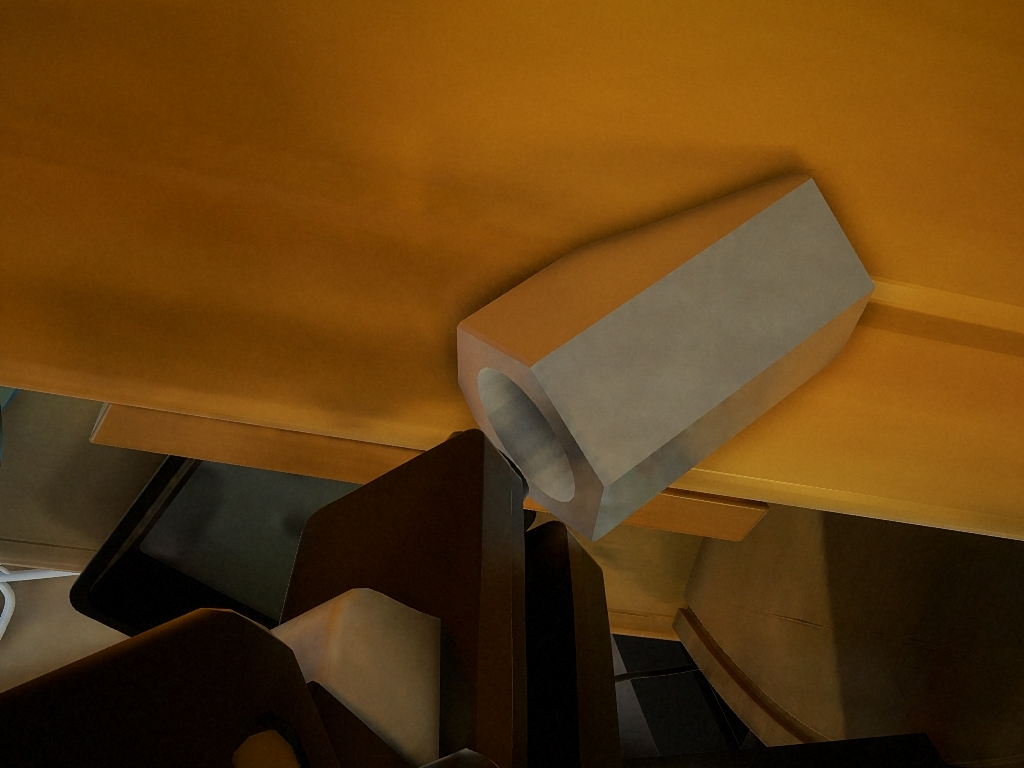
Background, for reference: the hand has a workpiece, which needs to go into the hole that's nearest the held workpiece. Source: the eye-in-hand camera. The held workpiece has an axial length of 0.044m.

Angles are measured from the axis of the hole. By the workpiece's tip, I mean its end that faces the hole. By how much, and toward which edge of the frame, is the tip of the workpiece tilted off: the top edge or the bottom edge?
17° toward the top edge

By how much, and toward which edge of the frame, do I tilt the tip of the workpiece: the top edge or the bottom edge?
17° toward the bottom edge

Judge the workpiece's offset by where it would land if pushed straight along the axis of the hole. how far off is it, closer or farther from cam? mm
farther, 3.2 mm

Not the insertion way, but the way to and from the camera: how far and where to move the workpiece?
3.2 mm closer to the camera

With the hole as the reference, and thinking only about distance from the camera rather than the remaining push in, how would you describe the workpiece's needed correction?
Closer to the camera

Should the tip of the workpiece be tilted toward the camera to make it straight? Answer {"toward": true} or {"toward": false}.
{"toward": true}

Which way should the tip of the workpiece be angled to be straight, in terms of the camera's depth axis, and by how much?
Toward the camera, 6°
